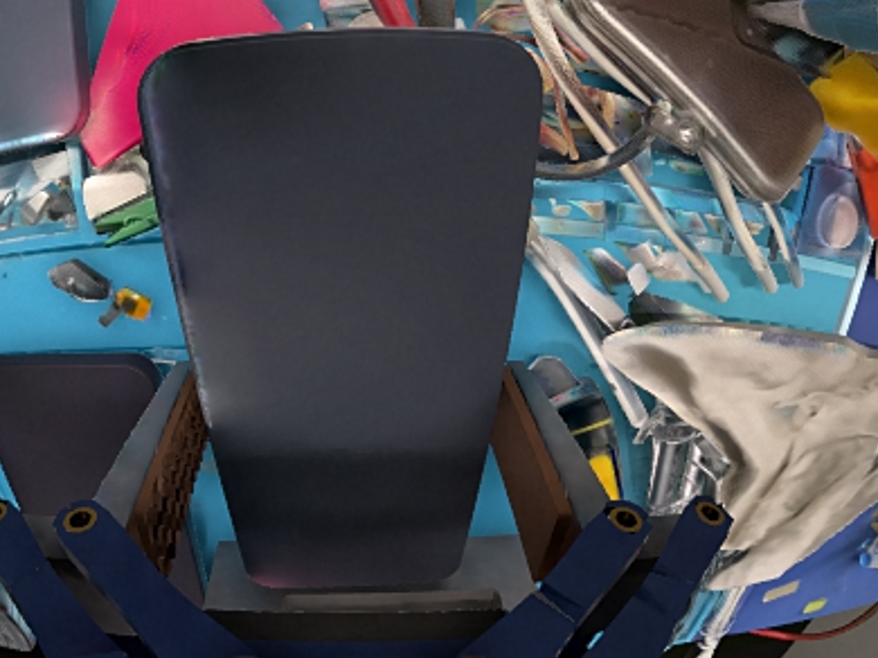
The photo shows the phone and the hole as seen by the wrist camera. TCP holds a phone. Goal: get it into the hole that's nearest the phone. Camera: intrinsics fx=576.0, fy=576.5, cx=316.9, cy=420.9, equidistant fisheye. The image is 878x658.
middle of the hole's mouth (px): (392, 609)
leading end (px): (353, 575)
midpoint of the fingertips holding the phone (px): (349, 374)
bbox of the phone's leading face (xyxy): [264, 559, 443, 589]
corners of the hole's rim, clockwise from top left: (282, 594), (498, 587), (505, 620), (279, 627)
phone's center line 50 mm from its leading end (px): (352, 484)
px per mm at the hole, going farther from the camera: 2.3
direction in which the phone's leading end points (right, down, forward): [0.06, 0.73, 0.68]
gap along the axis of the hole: 5 mm
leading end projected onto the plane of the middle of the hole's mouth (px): (353, 584)

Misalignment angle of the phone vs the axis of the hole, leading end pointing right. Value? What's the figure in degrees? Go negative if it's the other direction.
-1

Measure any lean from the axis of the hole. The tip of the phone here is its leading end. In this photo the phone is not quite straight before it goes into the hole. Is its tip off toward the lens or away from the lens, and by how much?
Away from the lens, 9°

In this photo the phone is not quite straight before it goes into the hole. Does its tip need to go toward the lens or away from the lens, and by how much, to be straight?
Toward the lens, 9°

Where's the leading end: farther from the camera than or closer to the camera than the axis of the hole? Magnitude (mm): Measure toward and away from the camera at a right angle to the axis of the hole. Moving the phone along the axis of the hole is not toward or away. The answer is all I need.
farther, 11 mm

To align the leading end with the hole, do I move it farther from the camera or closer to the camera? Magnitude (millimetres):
closer, 11 mm

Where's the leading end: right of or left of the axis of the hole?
left
